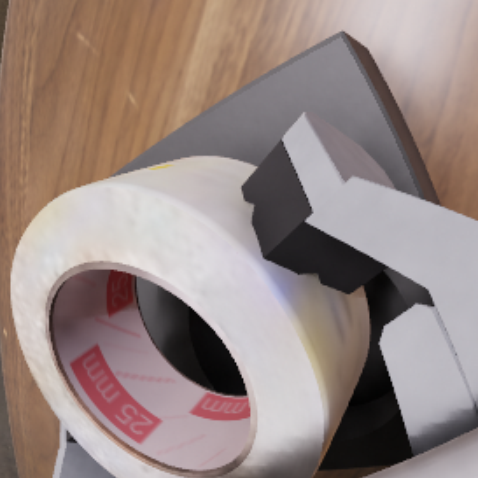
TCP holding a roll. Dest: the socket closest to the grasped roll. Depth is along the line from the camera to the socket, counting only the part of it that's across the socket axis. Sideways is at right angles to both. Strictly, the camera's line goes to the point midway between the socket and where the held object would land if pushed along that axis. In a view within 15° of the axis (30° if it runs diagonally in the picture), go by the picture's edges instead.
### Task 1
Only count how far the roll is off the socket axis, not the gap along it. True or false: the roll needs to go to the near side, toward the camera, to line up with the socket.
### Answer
False
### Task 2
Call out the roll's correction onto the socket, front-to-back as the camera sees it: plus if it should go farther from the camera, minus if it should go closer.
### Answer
+12.5 mm
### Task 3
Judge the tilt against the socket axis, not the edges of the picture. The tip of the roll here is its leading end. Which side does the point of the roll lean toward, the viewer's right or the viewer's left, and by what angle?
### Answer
The viewer's right, 2°
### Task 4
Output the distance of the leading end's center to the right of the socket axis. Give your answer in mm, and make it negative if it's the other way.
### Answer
-20.4
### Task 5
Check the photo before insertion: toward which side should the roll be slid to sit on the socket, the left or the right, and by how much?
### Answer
The right, 20.4 mm
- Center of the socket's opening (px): (293, 349)
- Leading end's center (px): (215, 312)
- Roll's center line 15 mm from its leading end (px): (177, 345)
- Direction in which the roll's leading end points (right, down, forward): [0.52, -0.41, 0.75]
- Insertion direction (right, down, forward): [0.50, -0.43, 0.75]
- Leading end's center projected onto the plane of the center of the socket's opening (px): (257, 271)
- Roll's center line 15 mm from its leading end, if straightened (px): (178, 347)
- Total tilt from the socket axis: 2°
